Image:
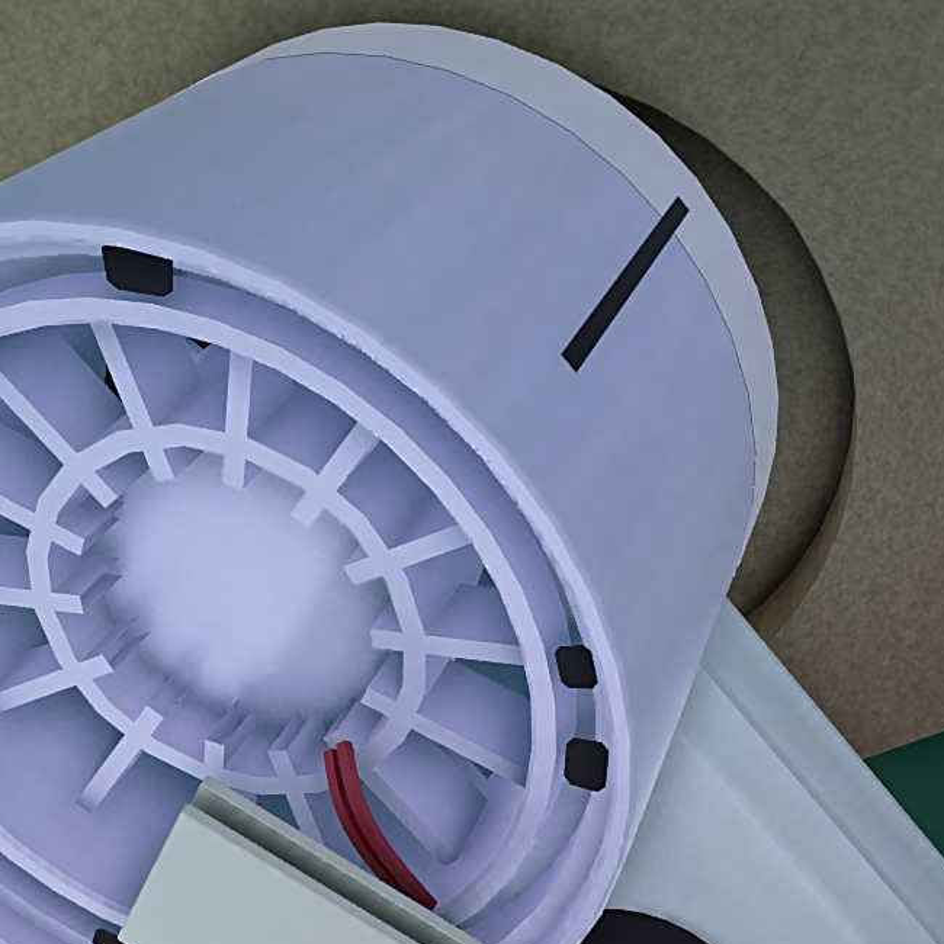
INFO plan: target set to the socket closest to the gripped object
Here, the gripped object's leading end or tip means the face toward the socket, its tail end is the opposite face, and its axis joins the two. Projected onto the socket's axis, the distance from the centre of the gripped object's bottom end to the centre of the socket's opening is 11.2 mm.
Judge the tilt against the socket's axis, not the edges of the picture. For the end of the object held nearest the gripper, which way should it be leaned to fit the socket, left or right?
right
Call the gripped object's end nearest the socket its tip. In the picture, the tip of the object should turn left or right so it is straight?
left
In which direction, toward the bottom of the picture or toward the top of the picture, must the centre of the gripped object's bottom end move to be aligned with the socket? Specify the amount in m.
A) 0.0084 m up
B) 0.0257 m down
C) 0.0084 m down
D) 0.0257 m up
C
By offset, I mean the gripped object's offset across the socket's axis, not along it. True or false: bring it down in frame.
True
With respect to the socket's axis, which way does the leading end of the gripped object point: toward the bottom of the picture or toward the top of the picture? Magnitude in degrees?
9 degrees up
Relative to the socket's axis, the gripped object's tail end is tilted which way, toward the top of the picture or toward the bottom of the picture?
Down
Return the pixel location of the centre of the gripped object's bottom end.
(441, 373)
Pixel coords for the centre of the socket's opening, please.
(510, 429)
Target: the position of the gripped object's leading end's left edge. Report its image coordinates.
(135, 347)
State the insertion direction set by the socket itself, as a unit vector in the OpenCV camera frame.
[0.12, -0.35, 0.93]
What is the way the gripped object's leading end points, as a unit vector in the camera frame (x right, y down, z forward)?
[0.24, -0.48, 0.84]
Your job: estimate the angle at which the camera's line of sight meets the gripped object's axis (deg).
31
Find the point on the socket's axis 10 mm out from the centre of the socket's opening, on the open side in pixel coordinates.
(490, 457)
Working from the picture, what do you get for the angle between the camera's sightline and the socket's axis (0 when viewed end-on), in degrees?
19
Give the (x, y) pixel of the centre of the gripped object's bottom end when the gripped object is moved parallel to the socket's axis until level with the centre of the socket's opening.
(467, 345)
